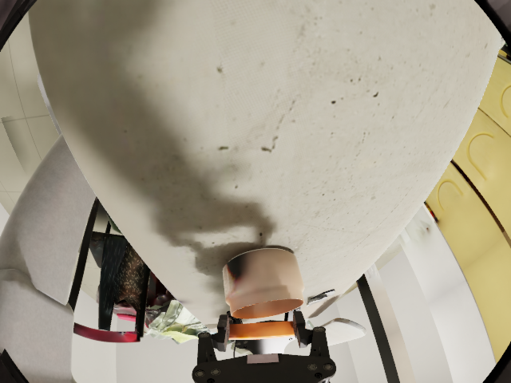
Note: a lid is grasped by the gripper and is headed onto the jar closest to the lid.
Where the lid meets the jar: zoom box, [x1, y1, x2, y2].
[190, 220, 350, 380]
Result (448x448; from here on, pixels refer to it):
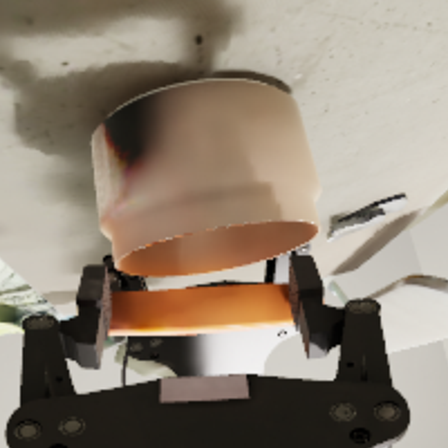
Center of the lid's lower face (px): (199,296)
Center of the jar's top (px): (219,252)
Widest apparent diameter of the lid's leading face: 245 px
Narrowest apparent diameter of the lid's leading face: 16 px
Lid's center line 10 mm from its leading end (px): (201,322)
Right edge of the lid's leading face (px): (321,285)
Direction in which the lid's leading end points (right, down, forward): [-0.05, -0.79, 0.61]
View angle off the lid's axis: 86°
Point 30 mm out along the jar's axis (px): (232,323)
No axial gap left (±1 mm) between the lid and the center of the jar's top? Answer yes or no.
No
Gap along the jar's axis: 18.8 mm
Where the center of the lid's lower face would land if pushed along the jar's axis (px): (191,250)
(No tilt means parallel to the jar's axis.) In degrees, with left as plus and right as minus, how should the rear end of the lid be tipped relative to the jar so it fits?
-6°
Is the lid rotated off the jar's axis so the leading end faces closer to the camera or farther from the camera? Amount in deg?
Closer, 5°
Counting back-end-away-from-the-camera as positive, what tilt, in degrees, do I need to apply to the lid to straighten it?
-5 degrees
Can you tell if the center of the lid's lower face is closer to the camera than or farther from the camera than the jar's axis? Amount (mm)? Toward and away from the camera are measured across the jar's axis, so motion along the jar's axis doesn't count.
Hard to tell from this view: probably between 28.0 mm closer and 10.0 mm closer. I'd look again from closer, or from another side.
